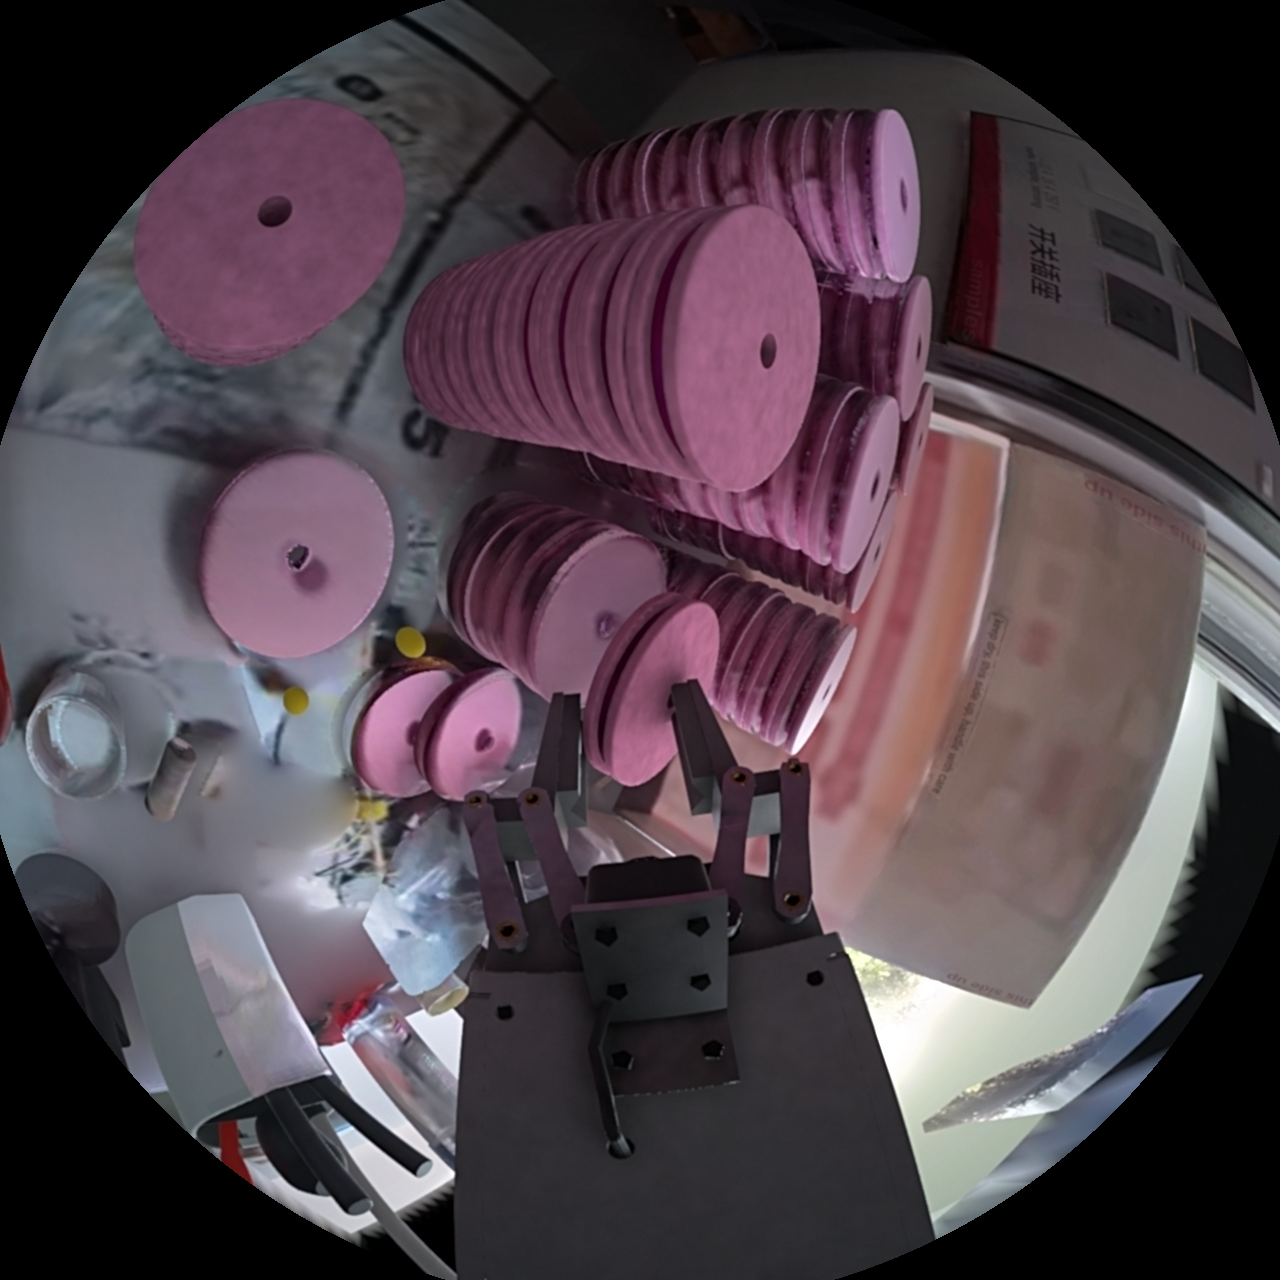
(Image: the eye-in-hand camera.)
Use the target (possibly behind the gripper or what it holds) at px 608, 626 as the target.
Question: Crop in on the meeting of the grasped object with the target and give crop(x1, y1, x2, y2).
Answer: crop(430, 390, 870, 830)
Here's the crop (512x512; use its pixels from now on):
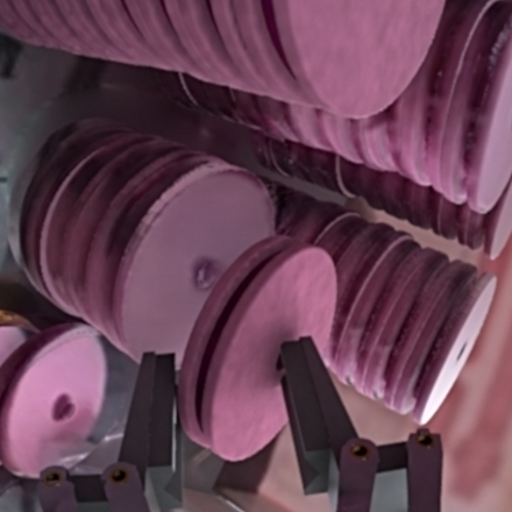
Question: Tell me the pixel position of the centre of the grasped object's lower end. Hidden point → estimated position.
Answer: (249, 342)
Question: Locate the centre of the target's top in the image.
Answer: (207, 275)
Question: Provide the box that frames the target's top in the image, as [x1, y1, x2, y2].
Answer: [121, 168, 275, 372]
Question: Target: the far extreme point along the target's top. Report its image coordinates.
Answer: (252, 304)
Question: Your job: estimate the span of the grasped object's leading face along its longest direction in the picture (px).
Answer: 224 px
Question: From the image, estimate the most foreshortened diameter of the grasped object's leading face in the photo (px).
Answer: 100 px
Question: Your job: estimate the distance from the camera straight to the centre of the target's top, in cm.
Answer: 21.3 cm
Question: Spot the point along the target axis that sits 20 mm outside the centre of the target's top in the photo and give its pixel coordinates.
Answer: (246, 296)
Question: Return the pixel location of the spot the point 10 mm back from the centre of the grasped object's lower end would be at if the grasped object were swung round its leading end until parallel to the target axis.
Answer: (269, 354)
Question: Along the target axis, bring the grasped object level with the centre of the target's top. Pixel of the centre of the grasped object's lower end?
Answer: (203, 315)
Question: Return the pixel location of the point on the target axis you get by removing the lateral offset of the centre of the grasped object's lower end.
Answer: (256, 301)
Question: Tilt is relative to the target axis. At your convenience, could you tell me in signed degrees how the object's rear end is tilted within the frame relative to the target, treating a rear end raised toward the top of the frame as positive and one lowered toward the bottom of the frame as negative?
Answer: +5.8°
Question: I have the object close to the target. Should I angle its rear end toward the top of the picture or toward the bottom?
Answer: Bottom
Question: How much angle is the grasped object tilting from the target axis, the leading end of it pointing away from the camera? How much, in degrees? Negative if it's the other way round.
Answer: -0.9
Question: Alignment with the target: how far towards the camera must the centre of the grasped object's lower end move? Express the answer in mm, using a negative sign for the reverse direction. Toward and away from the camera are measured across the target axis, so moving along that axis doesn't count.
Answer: 12.1
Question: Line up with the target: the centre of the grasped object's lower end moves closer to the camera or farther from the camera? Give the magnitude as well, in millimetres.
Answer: Closer, 12.1 mm
